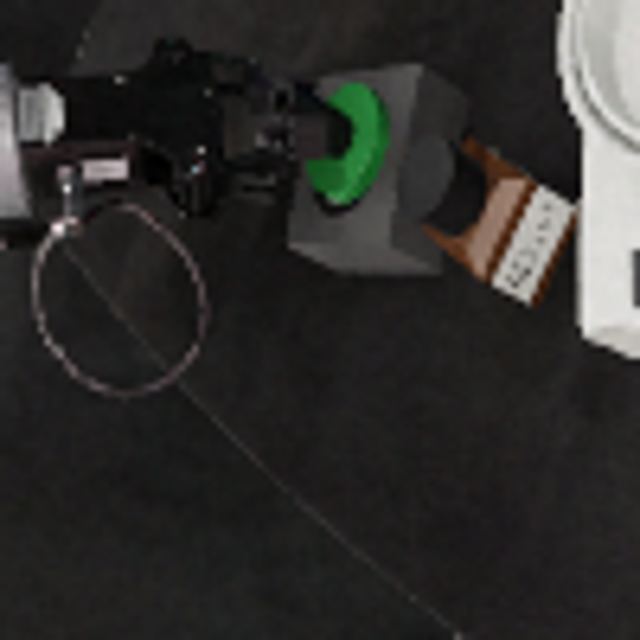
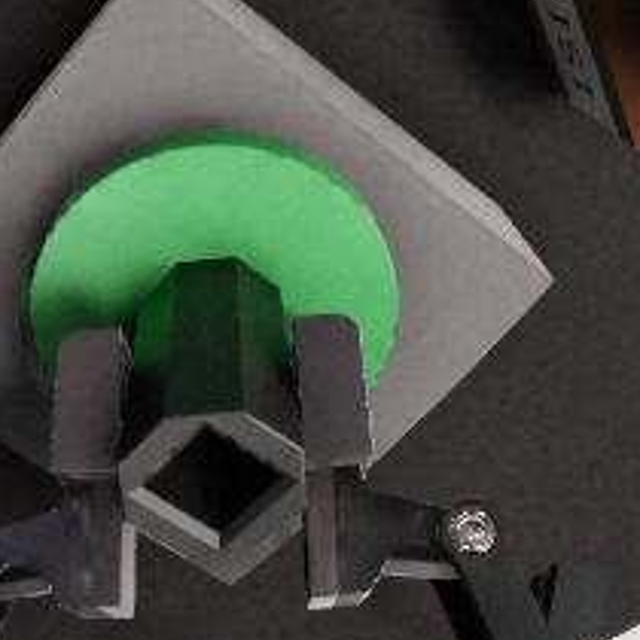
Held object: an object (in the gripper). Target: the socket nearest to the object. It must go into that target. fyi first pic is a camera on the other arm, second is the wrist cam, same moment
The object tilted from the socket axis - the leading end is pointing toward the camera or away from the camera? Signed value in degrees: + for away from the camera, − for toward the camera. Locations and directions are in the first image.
0

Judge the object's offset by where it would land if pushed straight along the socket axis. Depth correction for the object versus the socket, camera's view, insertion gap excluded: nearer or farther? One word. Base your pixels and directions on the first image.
farther

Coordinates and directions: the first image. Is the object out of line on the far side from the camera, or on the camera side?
On the camera side, 7.5 mm.

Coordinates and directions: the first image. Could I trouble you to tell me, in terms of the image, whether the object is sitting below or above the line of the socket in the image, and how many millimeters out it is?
Above, 6.2 mm

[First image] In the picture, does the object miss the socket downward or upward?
It misses upward in the picture.
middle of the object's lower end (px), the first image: (353, 145)
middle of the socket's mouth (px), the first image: (346, 157)
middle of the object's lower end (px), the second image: (213, 296)
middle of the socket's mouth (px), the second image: (192, 334)
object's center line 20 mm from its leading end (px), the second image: (213, 361)
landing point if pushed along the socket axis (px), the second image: (214, 284)
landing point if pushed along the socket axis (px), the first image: (359, 149)

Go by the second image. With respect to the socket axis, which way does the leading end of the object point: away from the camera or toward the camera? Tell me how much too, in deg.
toward, 1 deg
